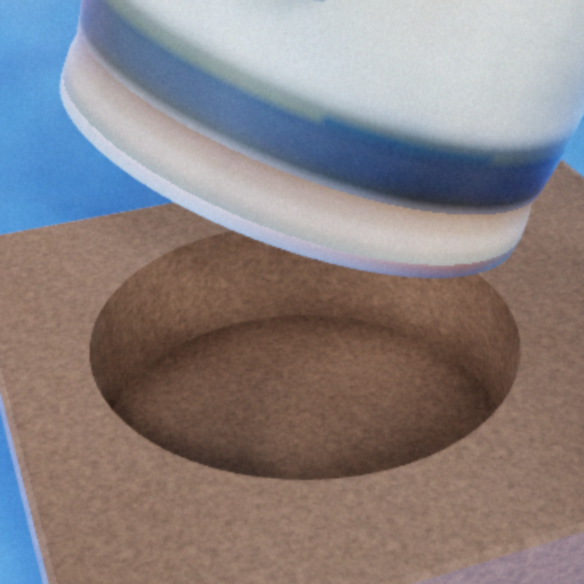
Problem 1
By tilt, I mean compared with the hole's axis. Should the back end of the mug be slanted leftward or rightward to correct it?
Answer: It should be slanted leftward.

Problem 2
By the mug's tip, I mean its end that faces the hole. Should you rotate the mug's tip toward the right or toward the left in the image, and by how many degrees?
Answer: Toward the right, 20°

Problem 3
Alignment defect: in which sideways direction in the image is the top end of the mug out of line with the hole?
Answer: Right

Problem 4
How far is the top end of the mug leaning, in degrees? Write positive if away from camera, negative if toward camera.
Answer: +6°

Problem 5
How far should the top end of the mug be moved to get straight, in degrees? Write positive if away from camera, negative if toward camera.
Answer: -6°

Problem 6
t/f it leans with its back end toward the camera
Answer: false

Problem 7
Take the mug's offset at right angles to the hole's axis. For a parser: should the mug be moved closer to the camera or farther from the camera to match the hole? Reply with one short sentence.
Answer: It should be moved farther from the camera.

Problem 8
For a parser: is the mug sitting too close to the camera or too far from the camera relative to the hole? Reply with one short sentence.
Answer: It is too close to the camera.

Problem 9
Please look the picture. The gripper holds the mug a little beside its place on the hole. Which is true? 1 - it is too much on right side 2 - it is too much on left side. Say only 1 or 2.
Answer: 2
